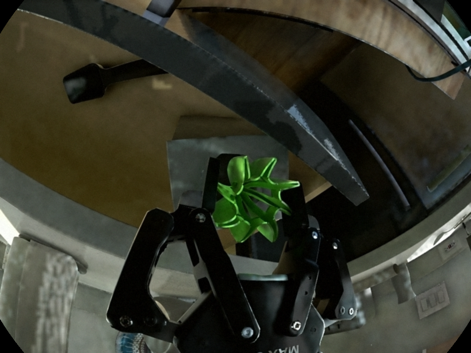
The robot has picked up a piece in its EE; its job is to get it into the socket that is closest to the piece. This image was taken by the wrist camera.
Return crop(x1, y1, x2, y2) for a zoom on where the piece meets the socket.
crop(190, 120, 310, 240)
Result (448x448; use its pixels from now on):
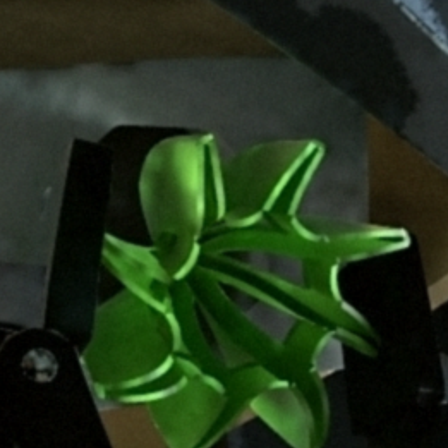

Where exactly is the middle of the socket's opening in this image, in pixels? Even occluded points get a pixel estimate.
[159, 246]

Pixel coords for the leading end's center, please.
[173, 257]

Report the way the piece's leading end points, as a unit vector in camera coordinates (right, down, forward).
[-0.30, -0.12, 0.95]

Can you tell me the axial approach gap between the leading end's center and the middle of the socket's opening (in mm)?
5

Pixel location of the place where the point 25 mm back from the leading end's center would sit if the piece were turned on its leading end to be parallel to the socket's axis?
[205, 286]

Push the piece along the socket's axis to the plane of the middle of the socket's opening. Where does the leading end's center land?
[168, 252]

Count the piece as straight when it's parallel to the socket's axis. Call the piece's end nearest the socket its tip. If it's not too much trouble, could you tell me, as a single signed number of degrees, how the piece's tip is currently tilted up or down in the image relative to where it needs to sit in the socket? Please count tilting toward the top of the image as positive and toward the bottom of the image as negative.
-2°

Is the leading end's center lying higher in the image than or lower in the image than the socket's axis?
lower

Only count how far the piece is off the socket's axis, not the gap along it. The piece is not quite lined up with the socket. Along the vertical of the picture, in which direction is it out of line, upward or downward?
Downward

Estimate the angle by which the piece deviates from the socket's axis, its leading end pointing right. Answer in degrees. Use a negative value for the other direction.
-3

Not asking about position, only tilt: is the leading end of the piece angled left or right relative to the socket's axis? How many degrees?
3 degrees left
